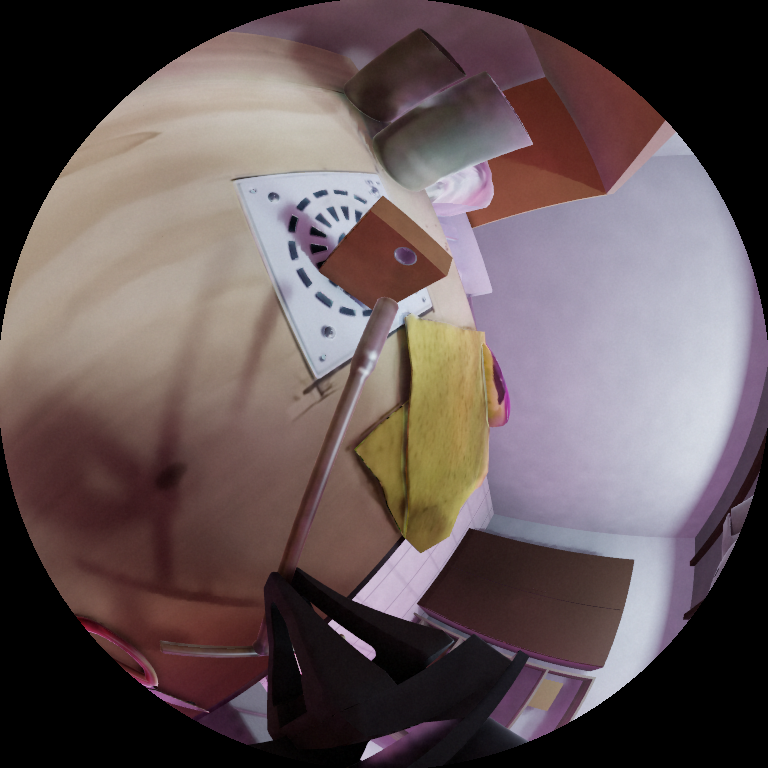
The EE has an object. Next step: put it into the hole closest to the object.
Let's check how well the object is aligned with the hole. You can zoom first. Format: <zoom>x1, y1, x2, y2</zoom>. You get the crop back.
<zoom>280, 220, 470, 410</zoom>
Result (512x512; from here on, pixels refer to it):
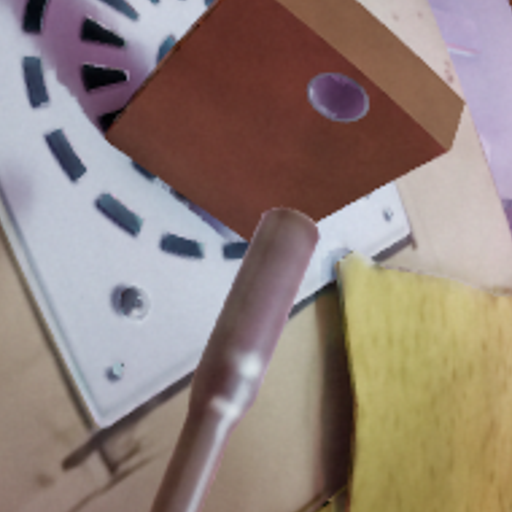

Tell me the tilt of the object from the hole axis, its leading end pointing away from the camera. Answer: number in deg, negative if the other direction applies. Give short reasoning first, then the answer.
If it were straight, the object would be seen about 53° from end-on
It's seen about 62° from end-on
Its tail end leans 62 - 53 = 9° further from the camera, so its leading end points nearer to the camera
Final answer: -9

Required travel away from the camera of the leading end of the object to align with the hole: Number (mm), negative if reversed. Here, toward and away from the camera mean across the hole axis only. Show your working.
Leading end at [292, 222], hole at [337, 98]
Gap along the axis ≈ 34.6 mm
Pushed straight in, it lands at [347, 103]
Its miss has a component of 1.1 px further from the camera
Scale that way ≈ 3.45 px/mm
Offset = 1.1 / 3.45 = 0.3 mm
Final answer: -0.3

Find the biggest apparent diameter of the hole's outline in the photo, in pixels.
57

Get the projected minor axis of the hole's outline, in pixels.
40

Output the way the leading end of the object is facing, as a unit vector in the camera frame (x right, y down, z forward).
[0.35, -0.92, 0.19]

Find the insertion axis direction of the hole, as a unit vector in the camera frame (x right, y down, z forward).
[0.34, -0.88, 0.34]

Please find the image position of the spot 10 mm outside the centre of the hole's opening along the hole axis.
[322, 128]

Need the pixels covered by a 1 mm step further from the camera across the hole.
3.5

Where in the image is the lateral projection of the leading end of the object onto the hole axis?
[280, 216]

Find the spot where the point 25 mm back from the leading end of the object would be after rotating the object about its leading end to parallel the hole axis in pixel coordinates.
[242, 336]
